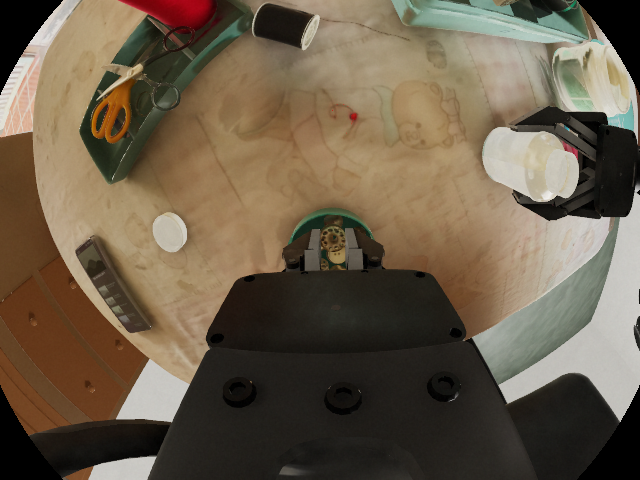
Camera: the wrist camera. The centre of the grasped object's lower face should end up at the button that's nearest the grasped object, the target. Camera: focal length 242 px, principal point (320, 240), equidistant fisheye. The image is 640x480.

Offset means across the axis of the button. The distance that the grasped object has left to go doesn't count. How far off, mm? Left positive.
2 mm

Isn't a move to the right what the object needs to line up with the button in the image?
Yes

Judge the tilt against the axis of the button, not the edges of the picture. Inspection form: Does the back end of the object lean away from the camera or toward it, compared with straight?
The back end leans 9° toward the camera.

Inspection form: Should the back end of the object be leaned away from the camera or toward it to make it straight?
The back end should be leaned 9° away from the camera.

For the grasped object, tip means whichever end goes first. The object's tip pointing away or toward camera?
away
